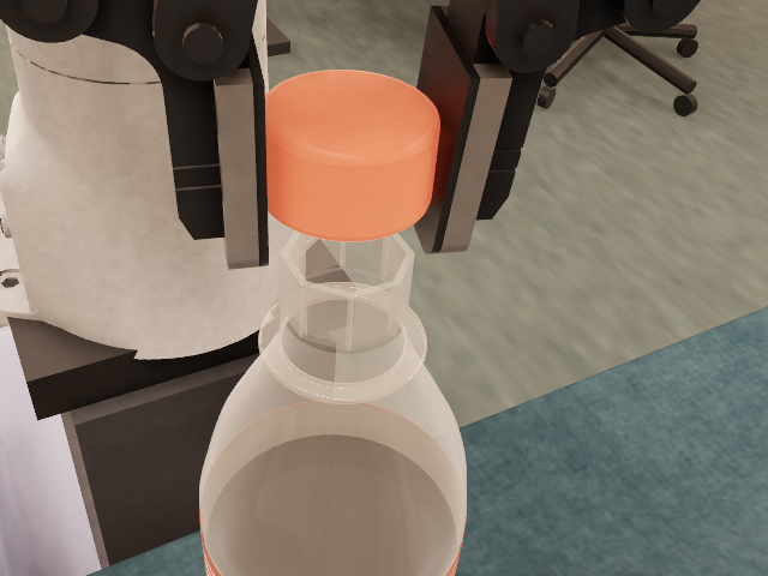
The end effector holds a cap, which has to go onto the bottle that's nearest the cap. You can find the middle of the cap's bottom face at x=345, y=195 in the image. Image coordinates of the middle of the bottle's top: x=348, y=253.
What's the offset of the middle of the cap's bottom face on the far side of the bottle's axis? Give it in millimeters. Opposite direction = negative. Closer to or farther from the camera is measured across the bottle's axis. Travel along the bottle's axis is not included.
1.3
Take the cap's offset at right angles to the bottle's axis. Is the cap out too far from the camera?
Yes
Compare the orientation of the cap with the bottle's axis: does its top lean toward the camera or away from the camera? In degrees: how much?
Away, 2°
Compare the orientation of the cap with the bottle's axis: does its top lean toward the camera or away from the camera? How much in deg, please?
Away, 2°
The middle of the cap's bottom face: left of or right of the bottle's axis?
Left
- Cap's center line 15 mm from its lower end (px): x=349, y=116
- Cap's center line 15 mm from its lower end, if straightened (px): x=349, y=117
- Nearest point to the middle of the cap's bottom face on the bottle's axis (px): x=351, y=199
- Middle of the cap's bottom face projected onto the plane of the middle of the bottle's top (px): x=342, y=248
